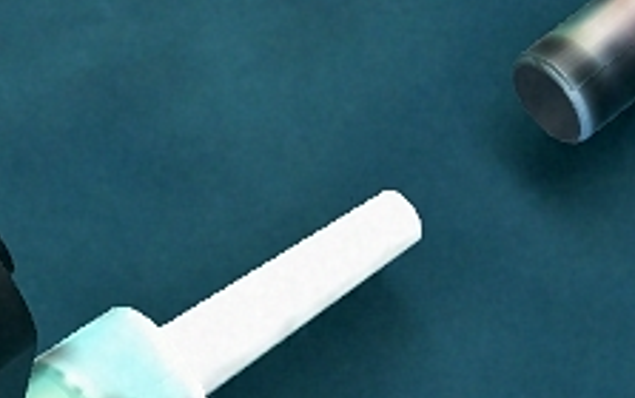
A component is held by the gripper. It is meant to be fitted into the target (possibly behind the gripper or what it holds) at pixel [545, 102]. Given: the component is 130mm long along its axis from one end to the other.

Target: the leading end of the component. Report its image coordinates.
x=402, y=215
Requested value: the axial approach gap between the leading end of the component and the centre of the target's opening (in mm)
20.4
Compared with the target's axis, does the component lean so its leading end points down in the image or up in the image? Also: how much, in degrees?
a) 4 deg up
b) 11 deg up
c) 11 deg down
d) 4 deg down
d
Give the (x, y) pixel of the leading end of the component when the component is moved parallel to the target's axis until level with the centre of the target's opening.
x=547, y=102
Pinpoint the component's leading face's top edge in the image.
x=384, y=190
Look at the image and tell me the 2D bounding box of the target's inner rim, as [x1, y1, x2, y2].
[514, 65, 577, 140]
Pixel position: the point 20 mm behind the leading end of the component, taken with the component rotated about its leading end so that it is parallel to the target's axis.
x=251, y=333
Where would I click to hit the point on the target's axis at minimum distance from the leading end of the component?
x=400, y=215
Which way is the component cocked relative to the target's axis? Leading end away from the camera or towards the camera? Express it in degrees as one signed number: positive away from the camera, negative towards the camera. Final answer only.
6
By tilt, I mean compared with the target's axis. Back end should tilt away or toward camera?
away
